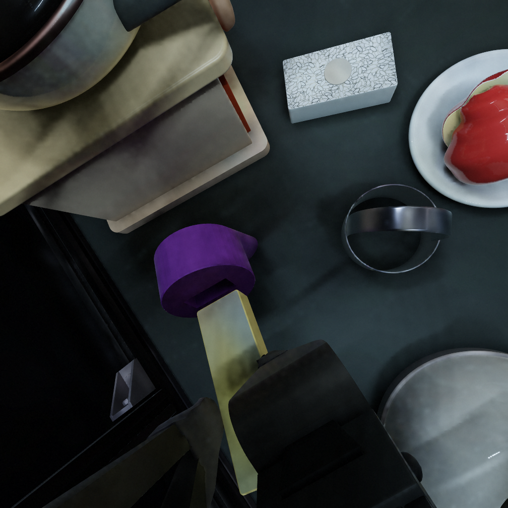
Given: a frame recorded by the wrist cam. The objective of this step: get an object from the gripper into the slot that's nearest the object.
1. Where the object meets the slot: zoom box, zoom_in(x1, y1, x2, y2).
zoom_in(120, 230, 300, 410)
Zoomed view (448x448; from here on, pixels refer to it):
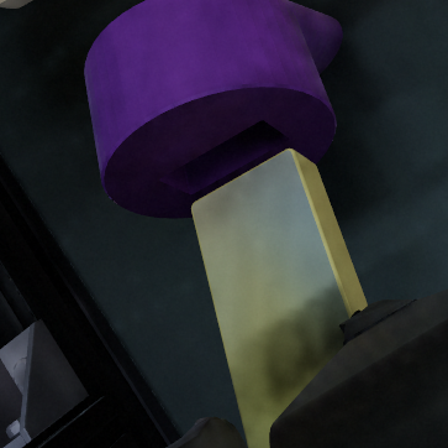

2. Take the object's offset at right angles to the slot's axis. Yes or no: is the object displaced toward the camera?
Yes

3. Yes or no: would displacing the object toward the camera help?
No

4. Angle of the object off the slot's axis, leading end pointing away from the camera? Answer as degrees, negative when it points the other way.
0

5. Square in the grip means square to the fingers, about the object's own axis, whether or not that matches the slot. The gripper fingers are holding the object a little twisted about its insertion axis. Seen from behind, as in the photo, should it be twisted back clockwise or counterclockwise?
Clockwise

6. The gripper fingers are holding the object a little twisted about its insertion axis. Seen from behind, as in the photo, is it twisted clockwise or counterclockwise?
Counterclockwise

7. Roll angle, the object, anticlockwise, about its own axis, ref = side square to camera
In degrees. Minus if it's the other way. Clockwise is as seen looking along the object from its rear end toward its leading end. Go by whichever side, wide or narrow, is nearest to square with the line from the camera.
24

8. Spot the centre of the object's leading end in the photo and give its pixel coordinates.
(252, 182)

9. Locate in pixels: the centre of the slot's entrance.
(225, 159)

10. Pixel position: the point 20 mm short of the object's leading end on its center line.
(279, 271)

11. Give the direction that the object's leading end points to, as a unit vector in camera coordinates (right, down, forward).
[-0.33, -0.76, 0.56]

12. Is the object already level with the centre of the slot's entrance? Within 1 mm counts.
no

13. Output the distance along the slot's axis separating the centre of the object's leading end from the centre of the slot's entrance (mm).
9

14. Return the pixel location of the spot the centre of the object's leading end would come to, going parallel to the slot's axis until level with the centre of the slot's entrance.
(242, 145)

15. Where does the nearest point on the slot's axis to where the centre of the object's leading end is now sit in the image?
(235, 195)
